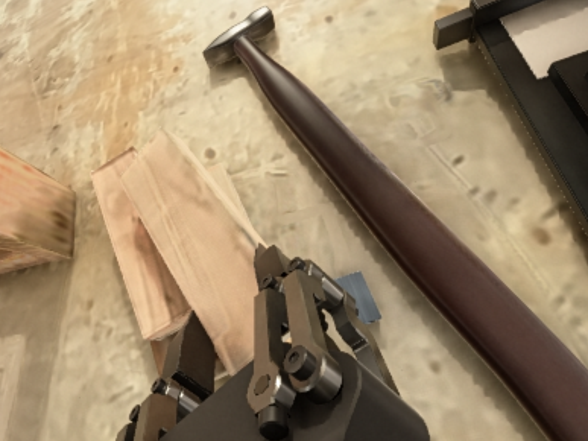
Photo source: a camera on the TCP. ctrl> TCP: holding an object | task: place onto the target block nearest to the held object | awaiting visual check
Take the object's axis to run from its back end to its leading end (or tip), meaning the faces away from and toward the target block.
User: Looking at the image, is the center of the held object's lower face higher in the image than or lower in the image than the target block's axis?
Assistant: higher

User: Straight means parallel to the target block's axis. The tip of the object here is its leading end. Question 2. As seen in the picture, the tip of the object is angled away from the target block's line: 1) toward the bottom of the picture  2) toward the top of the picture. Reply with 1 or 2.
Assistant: 2

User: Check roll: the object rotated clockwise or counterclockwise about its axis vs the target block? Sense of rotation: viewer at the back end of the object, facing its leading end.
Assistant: counterclockwise

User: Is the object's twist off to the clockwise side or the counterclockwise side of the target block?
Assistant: counterclockwise

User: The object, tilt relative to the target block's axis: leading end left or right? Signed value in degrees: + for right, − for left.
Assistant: 14
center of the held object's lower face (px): (210, 236)
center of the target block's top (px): (228, 254)
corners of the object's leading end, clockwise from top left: (181, 139), (321, 311), (251, 370), (139, 187)
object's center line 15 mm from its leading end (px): (197, 231)
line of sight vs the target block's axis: 23°
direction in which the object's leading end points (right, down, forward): [0.52, 0.24, 0.82]
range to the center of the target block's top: 25.1 cm
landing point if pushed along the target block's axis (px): (226, 251)
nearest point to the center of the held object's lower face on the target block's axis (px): (212, 239)
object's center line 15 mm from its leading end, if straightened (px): (202, 228)
